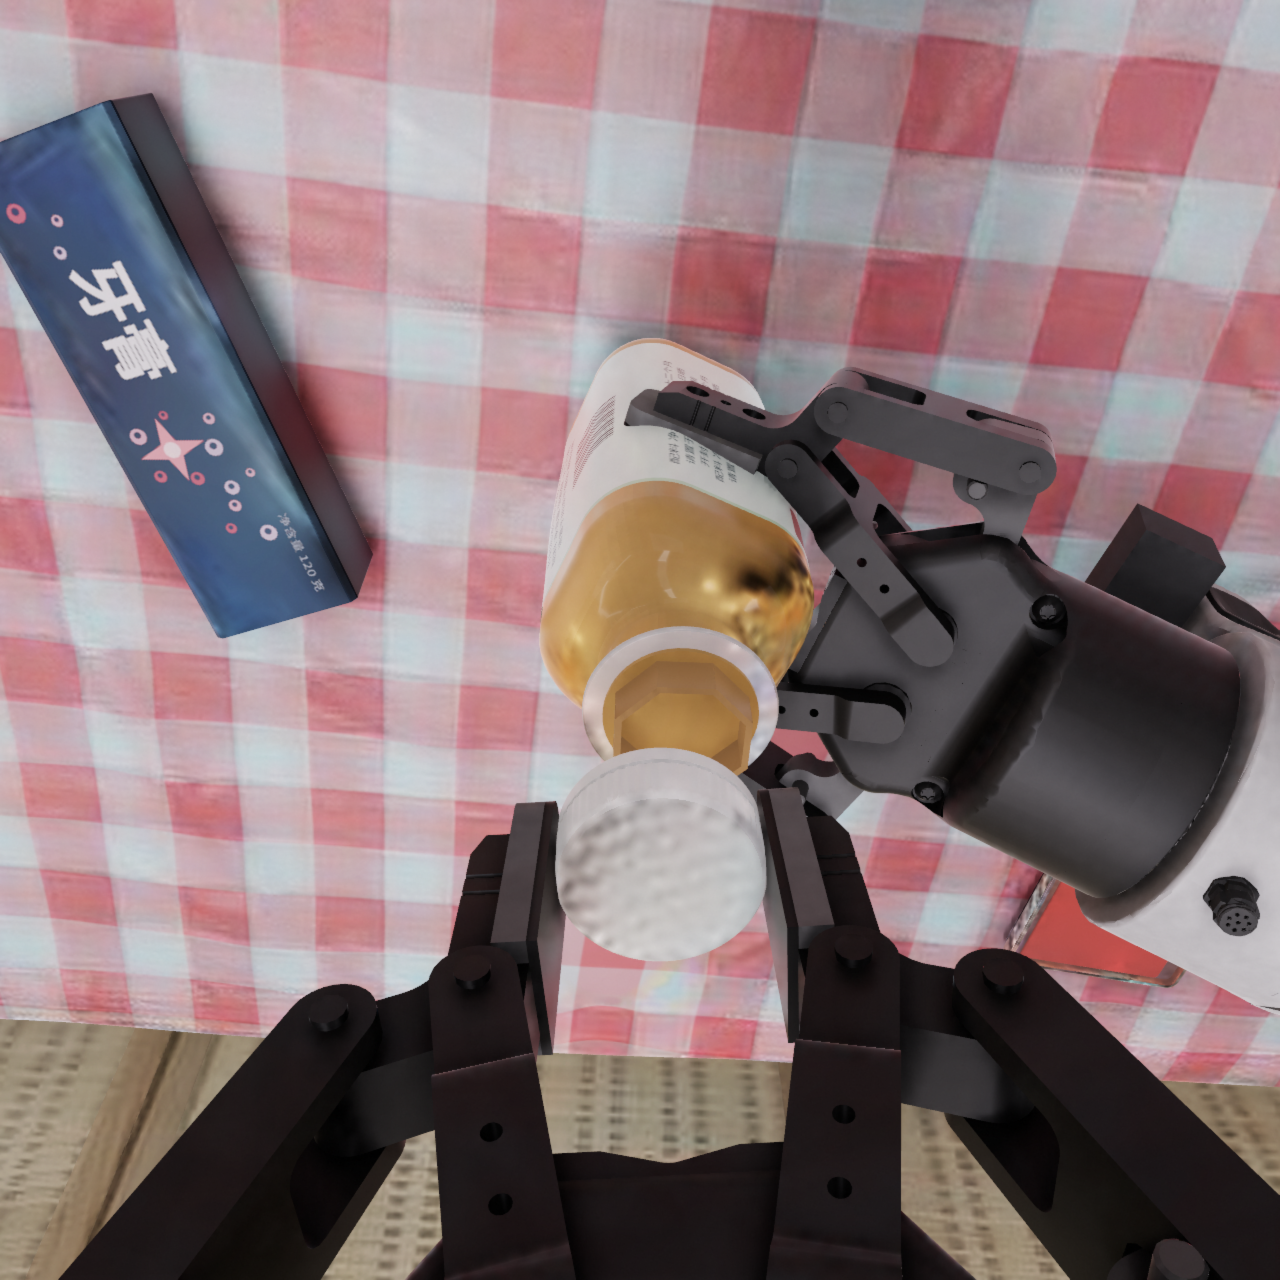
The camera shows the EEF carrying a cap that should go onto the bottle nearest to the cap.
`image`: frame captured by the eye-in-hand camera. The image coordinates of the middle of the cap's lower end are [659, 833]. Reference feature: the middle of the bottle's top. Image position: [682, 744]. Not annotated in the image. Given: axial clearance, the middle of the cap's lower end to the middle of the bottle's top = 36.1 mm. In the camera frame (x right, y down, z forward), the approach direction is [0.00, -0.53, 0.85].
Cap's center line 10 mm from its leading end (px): [660, 869]
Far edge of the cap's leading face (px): [663, 914]
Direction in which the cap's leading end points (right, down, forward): [-0.01, -0.44, 0.90]
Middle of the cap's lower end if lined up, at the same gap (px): [688, 867]
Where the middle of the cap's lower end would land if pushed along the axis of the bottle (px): [656, 713]

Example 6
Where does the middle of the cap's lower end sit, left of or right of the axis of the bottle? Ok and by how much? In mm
Left, 4.9 mm

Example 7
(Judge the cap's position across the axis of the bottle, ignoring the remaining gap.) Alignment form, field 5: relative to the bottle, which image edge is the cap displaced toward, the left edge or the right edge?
Left edge

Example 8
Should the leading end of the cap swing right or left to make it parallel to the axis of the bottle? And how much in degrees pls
Right, 1°

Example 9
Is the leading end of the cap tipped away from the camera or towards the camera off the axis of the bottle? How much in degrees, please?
Away, 6°

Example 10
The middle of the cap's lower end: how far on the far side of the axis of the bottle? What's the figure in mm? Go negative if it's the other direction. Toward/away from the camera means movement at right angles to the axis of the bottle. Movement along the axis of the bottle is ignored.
-8.2

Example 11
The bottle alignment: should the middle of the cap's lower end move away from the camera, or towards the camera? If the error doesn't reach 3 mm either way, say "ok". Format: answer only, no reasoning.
Away
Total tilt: 6°
